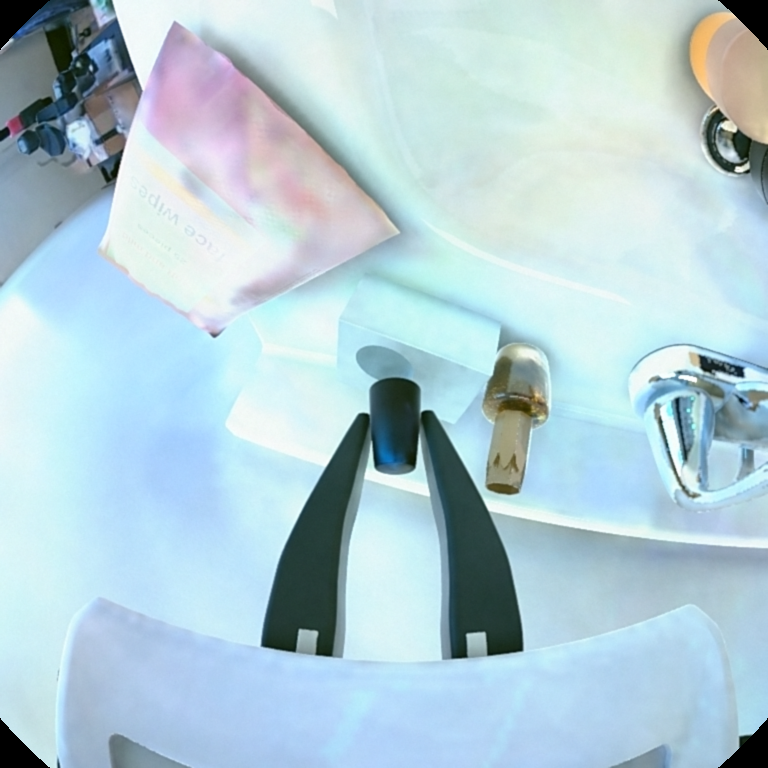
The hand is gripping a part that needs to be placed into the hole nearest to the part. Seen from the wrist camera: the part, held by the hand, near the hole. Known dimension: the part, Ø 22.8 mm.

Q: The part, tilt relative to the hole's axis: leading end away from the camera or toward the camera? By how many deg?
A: away, 4°
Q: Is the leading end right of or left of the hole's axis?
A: right
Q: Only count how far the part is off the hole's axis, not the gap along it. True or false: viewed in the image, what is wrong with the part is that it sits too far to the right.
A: True
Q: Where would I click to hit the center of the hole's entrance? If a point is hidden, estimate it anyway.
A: (384, 365)
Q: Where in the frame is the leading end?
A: (395, 391)
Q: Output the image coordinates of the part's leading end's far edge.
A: (390, 403)
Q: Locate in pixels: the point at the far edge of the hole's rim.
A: (379, 380)
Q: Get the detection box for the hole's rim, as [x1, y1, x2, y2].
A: [355, 345, 413, 383]
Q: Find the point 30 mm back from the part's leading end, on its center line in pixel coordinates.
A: (395, 455)
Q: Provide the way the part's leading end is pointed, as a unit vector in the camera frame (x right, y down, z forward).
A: [0.01, -0.84, 0.55]
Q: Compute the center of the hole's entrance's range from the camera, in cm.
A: 15.8 cm
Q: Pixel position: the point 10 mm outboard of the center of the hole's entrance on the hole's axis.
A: (376, 383)
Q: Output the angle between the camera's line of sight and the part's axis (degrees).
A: 58°
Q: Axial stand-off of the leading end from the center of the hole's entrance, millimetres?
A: 9.9 mm
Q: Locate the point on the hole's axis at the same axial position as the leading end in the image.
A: (376, 383)
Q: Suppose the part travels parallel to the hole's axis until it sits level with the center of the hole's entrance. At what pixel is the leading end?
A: (401, 373)
